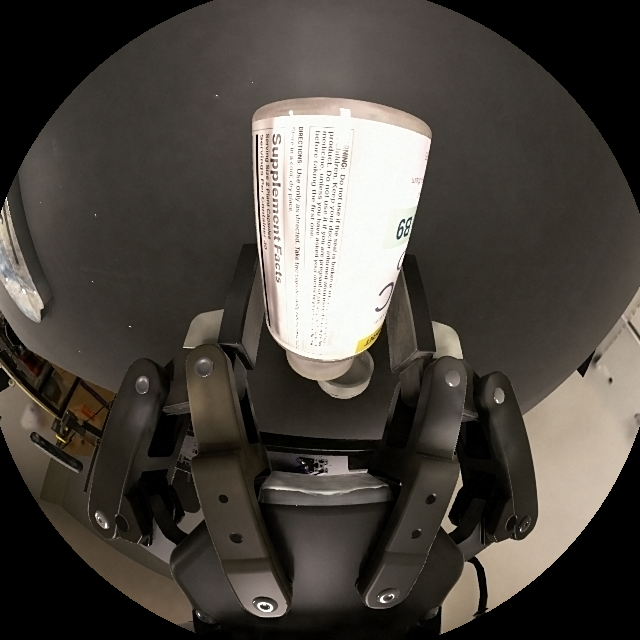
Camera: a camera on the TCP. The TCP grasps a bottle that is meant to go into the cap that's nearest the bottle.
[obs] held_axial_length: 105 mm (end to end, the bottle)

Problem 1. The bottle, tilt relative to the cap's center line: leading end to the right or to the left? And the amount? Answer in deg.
left, 4°
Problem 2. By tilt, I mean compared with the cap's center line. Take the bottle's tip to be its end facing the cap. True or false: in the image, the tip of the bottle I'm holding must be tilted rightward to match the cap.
True
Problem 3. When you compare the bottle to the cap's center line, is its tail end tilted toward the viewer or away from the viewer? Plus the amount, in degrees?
toward, 1°
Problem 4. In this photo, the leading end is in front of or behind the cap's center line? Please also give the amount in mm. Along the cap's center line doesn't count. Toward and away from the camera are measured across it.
in front, 19.6 mm
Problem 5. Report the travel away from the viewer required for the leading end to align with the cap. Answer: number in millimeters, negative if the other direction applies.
19.6
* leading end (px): (320, 351)
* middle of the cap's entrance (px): (344, 362)
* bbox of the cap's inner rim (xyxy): [319, 343, 370, 384]
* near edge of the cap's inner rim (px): (344, 385)
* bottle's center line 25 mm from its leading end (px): (323, 316)
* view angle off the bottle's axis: 38°
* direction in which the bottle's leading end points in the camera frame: [-0.06, 0.72, 0.69]
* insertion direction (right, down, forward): [0.00, 0.73, 0.68]
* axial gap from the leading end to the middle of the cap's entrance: 34.5 mm
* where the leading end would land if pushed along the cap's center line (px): (320, 385)
